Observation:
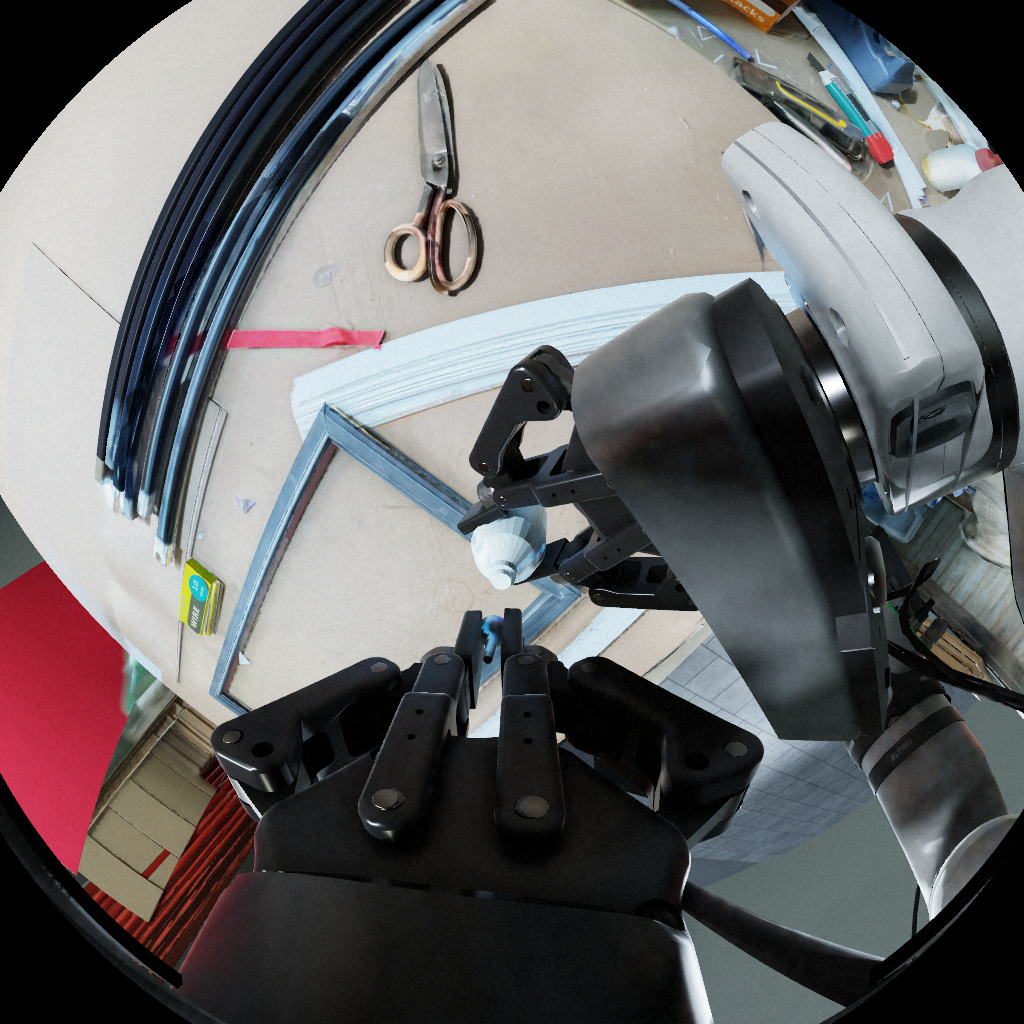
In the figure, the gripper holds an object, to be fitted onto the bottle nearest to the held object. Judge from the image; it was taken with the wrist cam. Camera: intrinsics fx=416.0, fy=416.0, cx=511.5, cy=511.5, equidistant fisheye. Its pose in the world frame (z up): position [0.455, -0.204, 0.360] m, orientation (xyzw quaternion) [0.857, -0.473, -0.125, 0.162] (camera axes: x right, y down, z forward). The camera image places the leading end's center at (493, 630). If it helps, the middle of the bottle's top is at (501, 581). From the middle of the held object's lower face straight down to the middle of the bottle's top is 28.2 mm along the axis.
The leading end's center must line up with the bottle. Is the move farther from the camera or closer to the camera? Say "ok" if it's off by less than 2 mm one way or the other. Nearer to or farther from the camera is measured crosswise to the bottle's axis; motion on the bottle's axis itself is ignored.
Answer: Closer
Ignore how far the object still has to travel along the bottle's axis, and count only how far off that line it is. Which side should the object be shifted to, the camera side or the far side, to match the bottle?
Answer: The camera side, 5.5 mm.
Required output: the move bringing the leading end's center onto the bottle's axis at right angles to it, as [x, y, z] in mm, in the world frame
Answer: [5.1, 2.2, 0.0]
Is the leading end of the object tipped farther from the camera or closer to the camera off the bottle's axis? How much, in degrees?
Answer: 22 deg farther
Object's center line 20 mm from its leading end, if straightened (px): (488, 664)
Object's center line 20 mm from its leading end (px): (489, 647)
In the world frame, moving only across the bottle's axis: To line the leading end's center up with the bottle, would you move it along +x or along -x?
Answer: +x
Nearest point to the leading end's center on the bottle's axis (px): (495, 619)
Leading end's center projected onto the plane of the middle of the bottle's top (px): (499, 591)
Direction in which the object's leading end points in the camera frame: [0.04, -0.02, 1.00]
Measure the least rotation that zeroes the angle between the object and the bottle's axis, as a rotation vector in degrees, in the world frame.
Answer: [11, -19, 0]
